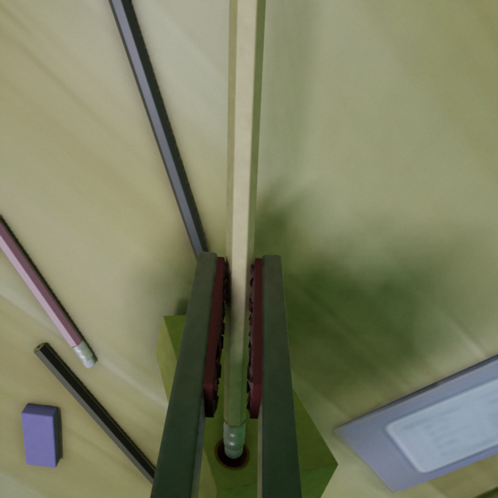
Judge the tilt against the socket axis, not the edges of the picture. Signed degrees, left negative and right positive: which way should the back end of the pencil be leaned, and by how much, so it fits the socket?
+12°
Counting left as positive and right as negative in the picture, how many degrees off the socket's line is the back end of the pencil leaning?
12°
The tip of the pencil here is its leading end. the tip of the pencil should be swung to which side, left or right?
left
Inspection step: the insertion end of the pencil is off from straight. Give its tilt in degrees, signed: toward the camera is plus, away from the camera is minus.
-3°
